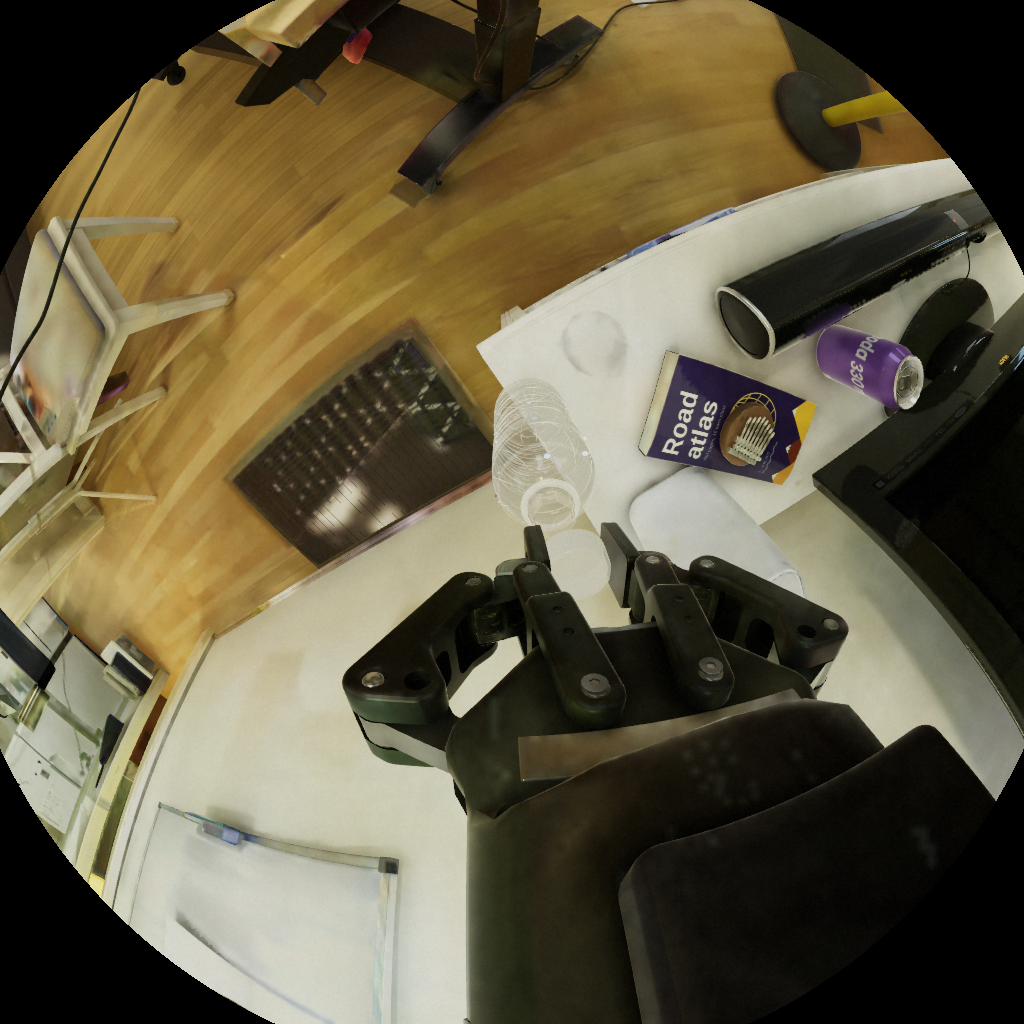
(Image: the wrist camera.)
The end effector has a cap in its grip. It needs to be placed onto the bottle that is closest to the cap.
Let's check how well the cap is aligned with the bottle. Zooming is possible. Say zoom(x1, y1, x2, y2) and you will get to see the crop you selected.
zoom(470, 430, 640, 600)
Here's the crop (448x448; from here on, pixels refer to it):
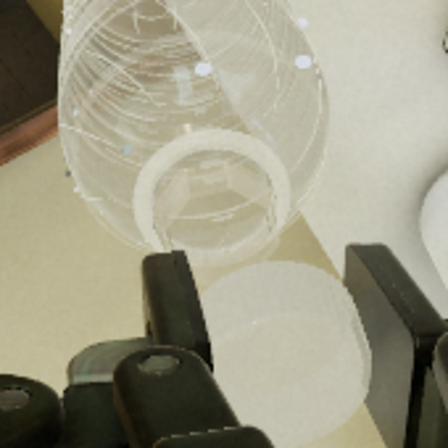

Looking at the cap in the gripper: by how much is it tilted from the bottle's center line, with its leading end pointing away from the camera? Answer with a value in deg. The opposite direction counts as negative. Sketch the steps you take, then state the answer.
Leading end at (270, 332)
10 mm back along its center line: (280, 372)
If it were straight, that would be at (280, 372)
The difference has a component of 0.2 px towards the camera
At about 4.69 px/mm, that's 0.2 / 4.69 = 0.0 mm
Its rear end leans asin(0.0 / 10) = 0° that way
Final answer: 0

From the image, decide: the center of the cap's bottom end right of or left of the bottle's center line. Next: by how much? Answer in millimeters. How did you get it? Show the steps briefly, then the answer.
Leading end at (270, 332), bottle at (220, 236)
Gap along the axis ≈ 32.5 mm
Pushed straight on, it lands at (244, 224)
Its miss has a component of 26.2 px right
Scale that way ≈ 5.25 px/mm
Offset = 26.2 / 5.25 = 5.0 mm
Final answer: right, 5.0 mm

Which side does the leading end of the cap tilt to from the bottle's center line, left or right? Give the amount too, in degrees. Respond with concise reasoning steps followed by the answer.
Leading end at (270, 332)
10 mm back along its center line: (280, 372)
If it were straight, that would be at (280, 372)
The difference has a component of 0.3 px right
At about 6.39 px/mm, that's 0.3 / 6.39 = 0.0 mm
Its rear end leans asin(0.0 / 10) = 0° that way
Final answer: 0°

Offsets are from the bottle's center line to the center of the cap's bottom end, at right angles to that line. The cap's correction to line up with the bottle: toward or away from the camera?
Away

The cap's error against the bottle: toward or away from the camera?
Toward

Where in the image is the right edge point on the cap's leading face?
(356, 312)

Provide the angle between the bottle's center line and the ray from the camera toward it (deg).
35°

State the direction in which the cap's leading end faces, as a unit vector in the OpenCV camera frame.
[-0.03, -0.53, 0.85]

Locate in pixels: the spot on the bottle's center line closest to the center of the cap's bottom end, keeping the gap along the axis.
(242, 346)

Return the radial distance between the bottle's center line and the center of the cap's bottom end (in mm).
5.2 mm
